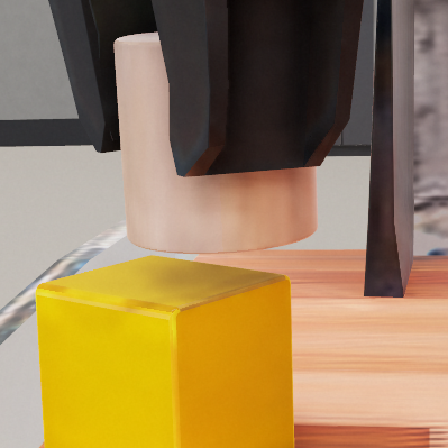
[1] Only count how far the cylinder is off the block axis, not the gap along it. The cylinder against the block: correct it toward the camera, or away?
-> away

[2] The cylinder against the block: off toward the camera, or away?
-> toward the camera

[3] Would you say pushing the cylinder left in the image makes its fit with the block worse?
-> No

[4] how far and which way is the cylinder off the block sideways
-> 9 mm right
